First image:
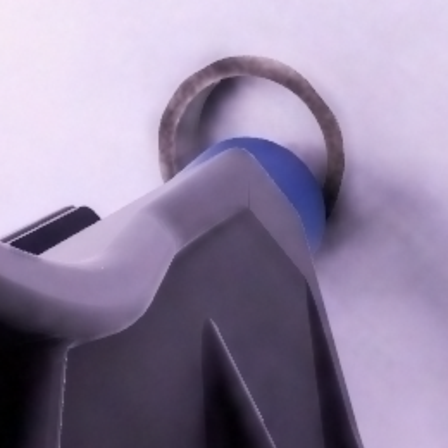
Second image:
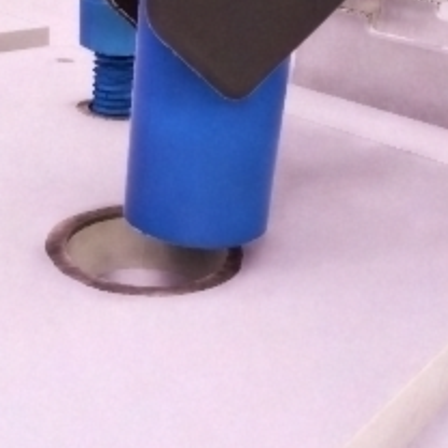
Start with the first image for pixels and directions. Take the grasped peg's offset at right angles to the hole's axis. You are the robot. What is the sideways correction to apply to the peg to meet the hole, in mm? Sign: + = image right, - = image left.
-1 mm
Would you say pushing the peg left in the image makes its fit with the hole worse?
No
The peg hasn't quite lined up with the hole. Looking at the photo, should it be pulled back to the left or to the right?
It should be pulled back to the left.
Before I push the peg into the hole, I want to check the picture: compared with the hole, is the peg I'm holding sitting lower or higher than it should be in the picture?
lower
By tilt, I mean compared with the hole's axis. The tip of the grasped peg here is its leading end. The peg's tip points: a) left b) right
a
